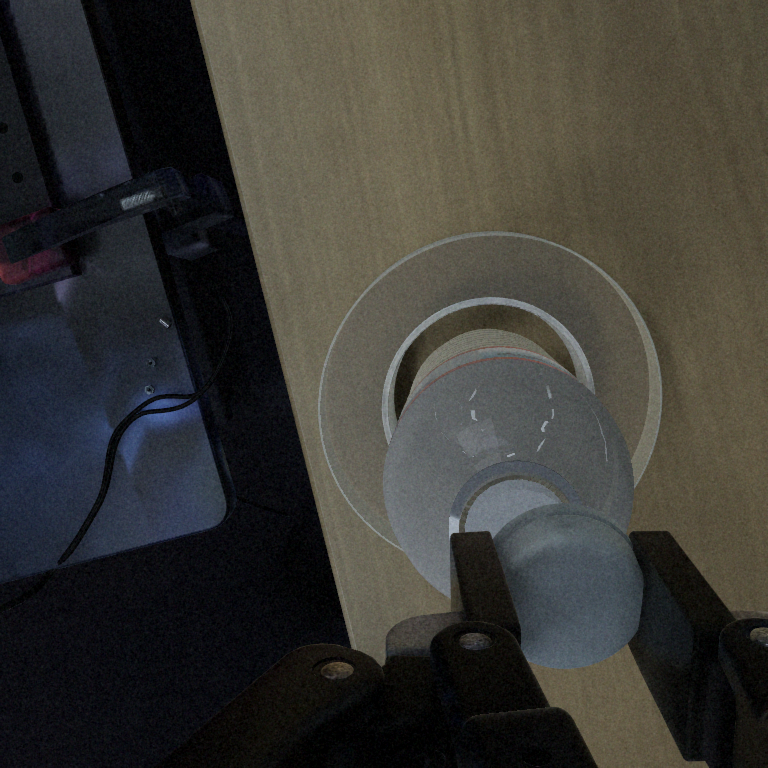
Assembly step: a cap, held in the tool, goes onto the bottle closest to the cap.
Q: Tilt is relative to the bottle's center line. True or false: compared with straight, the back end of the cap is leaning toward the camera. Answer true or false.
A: false

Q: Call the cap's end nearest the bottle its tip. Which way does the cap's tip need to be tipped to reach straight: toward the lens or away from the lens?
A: Away from the lens, by 15°.

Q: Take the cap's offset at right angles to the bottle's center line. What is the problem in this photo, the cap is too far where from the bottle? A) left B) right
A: B

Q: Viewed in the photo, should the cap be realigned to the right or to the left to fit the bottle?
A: Left

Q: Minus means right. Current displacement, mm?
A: -5 mm

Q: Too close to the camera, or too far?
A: Too far.

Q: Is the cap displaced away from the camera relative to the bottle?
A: Yes

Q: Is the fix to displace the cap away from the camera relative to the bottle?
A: No
